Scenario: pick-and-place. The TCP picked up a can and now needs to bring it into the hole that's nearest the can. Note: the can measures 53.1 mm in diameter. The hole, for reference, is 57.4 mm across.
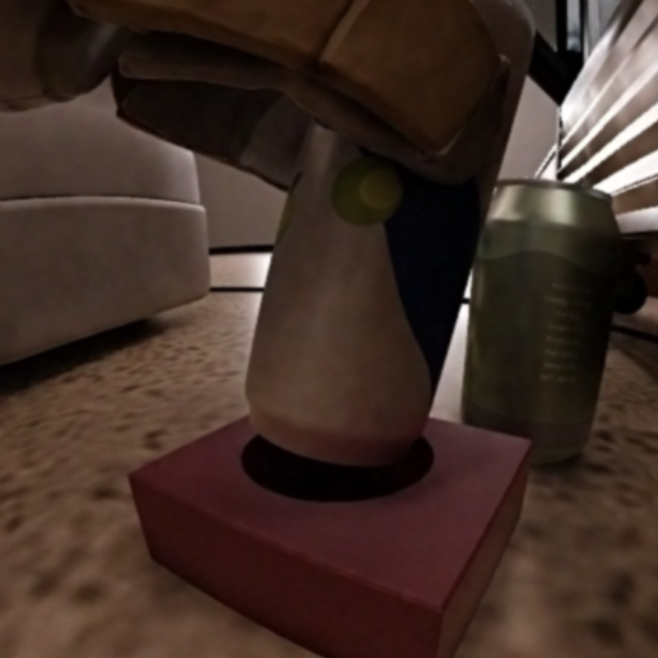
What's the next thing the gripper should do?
Swing the can's upper end 13.0° left and 4.2° closer to the camera, pivoting on its leading end. Shift the can 2.3 mm right. Then slide it straight in.
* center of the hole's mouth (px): (337, 449)
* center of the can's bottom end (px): (329, 432)
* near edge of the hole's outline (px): (339, 502)
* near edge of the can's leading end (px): (330, 465)
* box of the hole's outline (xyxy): [240, 414, 434, 502]
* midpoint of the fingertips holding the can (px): (420, 175)
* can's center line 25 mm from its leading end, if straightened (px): (328, 349)
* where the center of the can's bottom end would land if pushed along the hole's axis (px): (329, 449)
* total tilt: 13.7°
